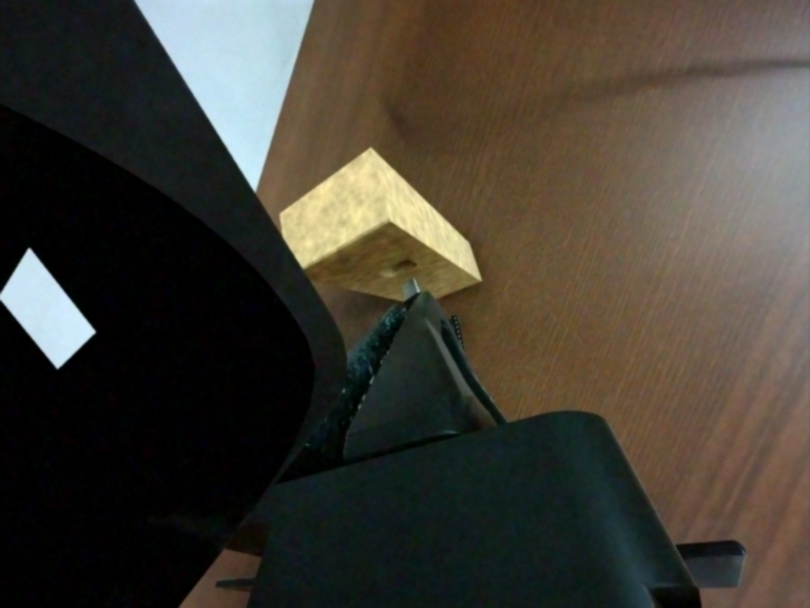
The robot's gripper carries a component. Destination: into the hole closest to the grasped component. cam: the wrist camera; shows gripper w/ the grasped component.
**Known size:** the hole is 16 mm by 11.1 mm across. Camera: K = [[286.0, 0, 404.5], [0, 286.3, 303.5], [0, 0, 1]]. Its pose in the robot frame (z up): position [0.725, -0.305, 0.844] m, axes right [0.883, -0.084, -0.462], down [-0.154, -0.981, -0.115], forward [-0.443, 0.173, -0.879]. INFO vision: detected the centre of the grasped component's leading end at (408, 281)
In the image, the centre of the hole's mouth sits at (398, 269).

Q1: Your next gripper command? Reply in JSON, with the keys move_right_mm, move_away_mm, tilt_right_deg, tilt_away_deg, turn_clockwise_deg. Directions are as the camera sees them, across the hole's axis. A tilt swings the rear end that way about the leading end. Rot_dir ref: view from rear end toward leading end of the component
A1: {"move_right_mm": -2.9, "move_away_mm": 0.5, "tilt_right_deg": -5, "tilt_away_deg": 3, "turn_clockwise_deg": 15}

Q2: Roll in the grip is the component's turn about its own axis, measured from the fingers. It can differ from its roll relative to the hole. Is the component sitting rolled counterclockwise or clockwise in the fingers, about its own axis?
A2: Counterclockwise

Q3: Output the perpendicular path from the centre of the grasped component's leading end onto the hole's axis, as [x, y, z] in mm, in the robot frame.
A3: [-2.8, -0.5, 0.7]

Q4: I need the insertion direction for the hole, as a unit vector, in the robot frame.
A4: [-0.18, 0.98, 0.00]

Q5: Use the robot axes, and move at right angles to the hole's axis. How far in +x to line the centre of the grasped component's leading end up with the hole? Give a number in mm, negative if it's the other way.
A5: -2.8

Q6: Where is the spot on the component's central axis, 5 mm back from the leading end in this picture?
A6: (412, 292)

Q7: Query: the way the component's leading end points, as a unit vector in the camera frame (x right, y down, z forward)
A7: [-0.32, -0.90, 0.30]

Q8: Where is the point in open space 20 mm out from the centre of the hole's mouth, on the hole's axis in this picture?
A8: (409, 312)

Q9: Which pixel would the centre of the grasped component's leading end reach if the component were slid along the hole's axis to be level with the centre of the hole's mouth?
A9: (404, 266)

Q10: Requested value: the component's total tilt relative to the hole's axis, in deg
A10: 6 degrees
